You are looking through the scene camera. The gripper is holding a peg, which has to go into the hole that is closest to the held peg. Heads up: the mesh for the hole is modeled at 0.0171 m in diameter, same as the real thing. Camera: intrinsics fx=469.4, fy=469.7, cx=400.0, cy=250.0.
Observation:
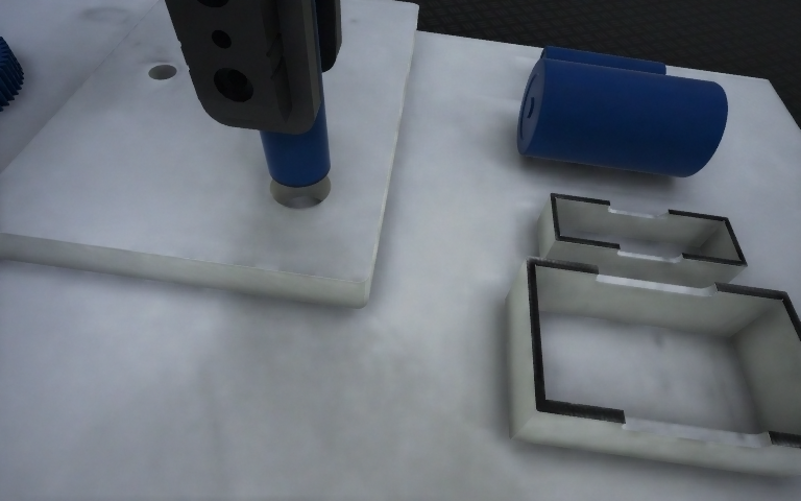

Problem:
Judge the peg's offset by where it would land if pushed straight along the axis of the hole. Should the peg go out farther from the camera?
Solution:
Yes

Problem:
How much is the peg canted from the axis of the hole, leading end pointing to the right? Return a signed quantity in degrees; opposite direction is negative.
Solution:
2
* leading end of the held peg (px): (299, 167)
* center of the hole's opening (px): (300, 186)
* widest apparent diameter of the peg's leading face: 62 px
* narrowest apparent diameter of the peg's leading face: 42 px
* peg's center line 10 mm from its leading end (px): (294, 135)
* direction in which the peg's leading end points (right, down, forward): [-0.05, 0.60, 0.80]
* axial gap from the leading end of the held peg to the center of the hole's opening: 14.7 mm
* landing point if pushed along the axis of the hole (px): (304, 206)
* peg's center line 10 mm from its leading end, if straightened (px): (296, 135)
